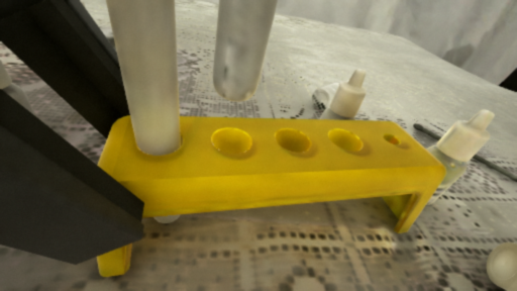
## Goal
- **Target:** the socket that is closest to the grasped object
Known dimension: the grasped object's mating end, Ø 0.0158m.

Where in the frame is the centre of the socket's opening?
[232, 139]
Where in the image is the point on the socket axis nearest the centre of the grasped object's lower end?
[238, 96]
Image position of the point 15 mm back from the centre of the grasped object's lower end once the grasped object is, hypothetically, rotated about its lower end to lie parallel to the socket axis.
[238, 52]
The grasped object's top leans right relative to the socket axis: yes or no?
Yes
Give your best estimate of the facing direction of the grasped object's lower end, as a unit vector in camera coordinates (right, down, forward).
[-0.21, 0.76, 0.61]
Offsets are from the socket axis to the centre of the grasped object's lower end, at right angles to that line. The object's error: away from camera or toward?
Away from the camera.
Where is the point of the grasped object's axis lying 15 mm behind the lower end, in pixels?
[240, 52]
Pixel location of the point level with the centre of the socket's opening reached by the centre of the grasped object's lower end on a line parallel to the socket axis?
[228, 137]
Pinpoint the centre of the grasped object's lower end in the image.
[233, 94]
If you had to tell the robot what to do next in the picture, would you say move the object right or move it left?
I'd say move it right.
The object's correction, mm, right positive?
2 mm
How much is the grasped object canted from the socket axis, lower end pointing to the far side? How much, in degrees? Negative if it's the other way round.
0
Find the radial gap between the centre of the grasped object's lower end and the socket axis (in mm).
2 mm
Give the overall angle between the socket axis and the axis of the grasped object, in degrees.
2 degrees
